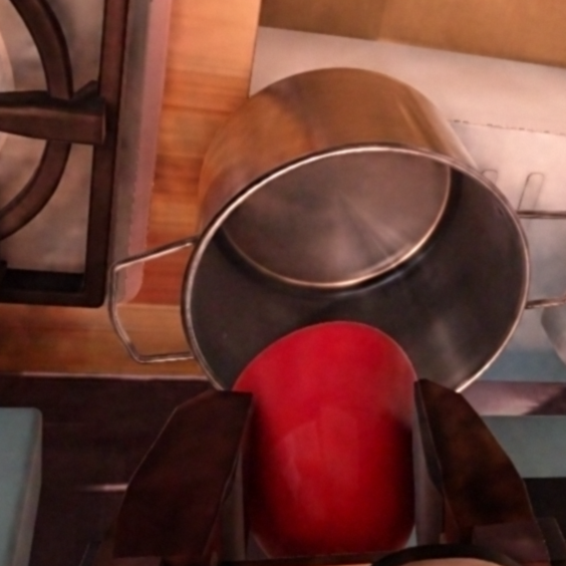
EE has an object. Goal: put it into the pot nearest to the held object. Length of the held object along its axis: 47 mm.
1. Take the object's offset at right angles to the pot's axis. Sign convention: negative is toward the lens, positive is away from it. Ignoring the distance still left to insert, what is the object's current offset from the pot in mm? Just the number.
-6.6

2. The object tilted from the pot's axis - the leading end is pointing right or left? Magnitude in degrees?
right, 1 degree

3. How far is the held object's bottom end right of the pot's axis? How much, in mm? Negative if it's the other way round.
-14.2

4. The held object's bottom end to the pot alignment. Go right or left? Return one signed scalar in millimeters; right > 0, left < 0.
14.2

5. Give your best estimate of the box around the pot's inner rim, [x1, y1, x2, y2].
[190, 153, 523, 427]

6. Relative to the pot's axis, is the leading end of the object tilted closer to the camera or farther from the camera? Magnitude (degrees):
closer, 1 degree

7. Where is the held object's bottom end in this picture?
[321, 389]

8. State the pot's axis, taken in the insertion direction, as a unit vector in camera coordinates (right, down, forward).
[-0.21, -0.47, 0.86]

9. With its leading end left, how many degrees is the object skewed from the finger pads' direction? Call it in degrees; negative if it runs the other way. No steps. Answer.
6

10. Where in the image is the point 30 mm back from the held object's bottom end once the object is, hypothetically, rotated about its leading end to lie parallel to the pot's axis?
[338, 503]

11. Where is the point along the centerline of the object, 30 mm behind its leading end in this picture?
[337, 504]

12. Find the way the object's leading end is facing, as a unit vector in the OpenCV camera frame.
[-0.20, -0.48, 0.85]

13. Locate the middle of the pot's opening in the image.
[363, 302]

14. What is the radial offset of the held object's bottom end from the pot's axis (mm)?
15.6 mm
